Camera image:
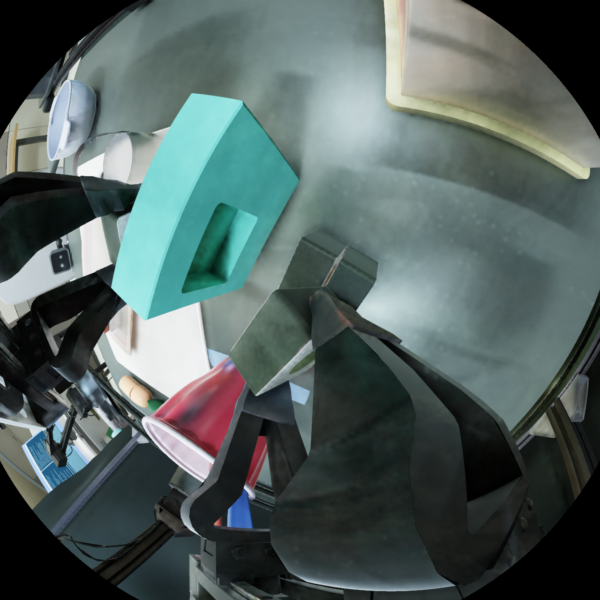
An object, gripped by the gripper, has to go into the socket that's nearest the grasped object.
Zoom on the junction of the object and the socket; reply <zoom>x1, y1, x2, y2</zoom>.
<zoom>100, 110, 420, 430</zoom>
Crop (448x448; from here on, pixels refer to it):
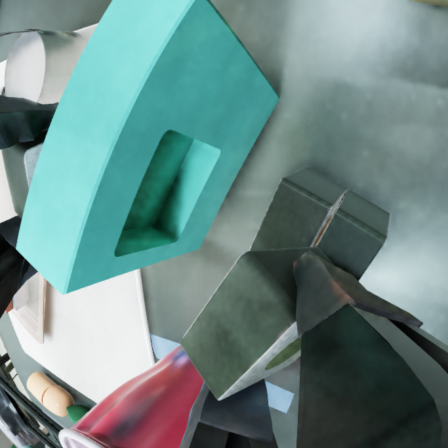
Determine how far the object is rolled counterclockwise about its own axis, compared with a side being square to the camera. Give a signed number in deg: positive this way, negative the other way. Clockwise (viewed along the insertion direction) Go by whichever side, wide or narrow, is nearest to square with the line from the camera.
36
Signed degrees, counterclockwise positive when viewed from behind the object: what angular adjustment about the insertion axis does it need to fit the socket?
-9
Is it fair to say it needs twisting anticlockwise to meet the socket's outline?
No
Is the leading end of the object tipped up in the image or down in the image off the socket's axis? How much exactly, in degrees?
up, 18°
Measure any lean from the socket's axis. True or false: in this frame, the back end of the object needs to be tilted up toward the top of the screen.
True
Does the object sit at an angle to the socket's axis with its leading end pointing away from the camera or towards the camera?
away
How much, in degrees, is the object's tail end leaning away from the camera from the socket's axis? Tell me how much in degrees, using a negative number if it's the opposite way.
-17
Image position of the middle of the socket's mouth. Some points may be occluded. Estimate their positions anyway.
(172, 196)
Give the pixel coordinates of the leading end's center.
(250, 290)
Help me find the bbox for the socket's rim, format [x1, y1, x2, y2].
[111, 127, 222, 258]
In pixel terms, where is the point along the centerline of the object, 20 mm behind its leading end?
(291, 344)
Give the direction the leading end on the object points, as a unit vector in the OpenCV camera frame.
[-0.60, -0.72, 0.36]
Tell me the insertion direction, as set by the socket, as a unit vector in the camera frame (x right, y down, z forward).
[-0.85, -0.52, 0.08]
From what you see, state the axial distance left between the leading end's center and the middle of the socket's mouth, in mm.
37.8 mm
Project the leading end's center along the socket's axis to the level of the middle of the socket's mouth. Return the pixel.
(151, 226)
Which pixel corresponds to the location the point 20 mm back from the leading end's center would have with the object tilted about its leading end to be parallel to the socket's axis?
(309, 326)
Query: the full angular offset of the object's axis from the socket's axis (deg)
25°
